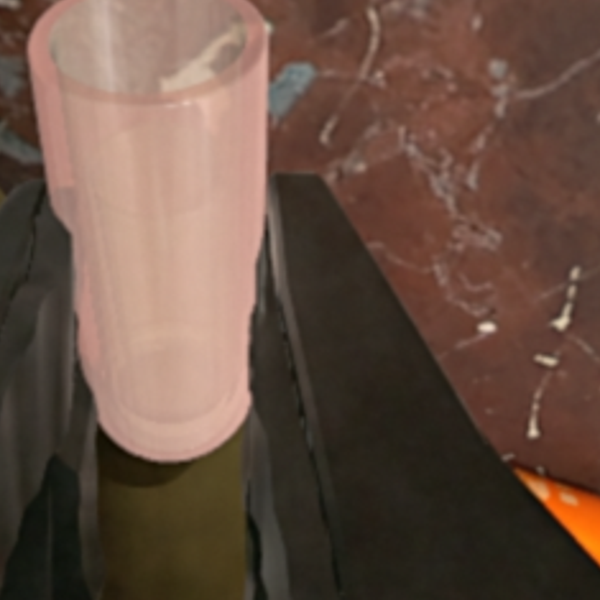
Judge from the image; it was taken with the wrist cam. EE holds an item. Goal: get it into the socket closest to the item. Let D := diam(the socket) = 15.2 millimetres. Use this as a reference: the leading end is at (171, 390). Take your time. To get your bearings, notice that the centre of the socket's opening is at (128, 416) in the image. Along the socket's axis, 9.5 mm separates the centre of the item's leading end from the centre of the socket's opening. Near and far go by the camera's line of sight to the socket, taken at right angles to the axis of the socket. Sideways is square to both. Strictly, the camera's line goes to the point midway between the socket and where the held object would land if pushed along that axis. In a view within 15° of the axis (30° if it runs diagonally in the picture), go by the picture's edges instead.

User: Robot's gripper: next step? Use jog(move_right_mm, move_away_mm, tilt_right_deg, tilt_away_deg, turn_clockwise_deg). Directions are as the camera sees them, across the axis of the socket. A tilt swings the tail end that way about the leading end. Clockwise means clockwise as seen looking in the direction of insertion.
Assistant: jog(-1.8, 3.0, 22, 15, 0)
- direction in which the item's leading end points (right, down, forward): [0.03, 0.70, 0.71]
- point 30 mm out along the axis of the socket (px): (282, 194)
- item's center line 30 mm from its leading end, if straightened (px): (356, 131)
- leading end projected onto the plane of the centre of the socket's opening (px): (129, 447)
